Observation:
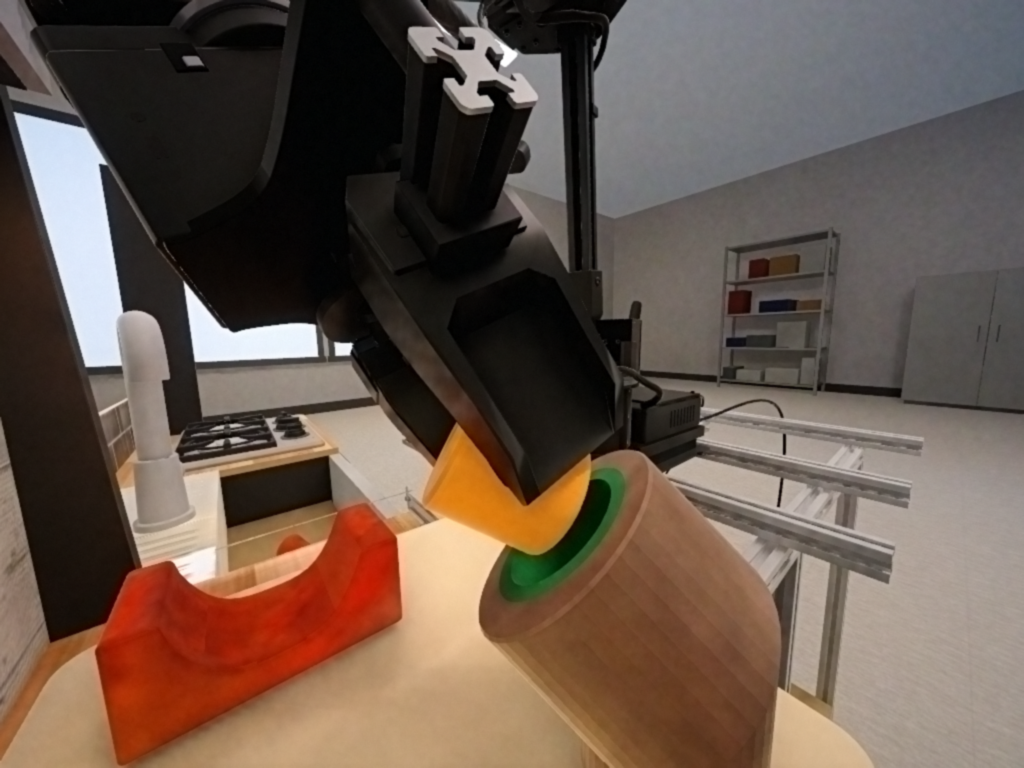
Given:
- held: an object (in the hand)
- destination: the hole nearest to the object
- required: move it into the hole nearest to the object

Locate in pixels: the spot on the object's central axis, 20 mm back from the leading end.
[472, 454]

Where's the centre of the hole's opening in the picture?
[558, 528]

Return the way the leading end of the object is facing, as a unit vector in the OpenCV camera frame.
[0.87, 0.46, 0.16]

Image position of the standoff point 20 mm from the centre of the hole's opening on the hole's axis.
[491, 458]

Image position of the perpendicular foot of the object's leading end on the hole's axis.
[542, 511]

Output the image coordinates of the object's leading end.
[555, 494]

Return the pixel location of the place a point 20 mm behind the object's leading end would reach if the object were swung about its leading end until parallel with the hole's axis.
[491, 426]

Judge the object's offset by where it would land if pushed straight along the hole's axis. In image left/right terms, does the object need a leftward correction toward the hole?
Yes

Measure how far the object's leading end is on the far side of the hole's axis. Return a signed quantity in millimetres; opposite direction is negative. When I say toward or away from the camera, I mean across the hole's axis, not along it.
2

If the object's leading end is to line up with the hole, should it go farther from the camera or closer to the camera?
Closer

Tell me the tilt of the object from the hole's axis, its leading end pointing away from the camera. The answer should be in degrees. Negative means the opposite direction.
7

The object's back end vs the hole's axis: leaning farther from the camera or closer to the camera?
Closer

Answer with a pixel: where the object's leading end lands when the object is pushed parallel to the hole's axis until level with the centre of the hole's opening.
[571, 510]
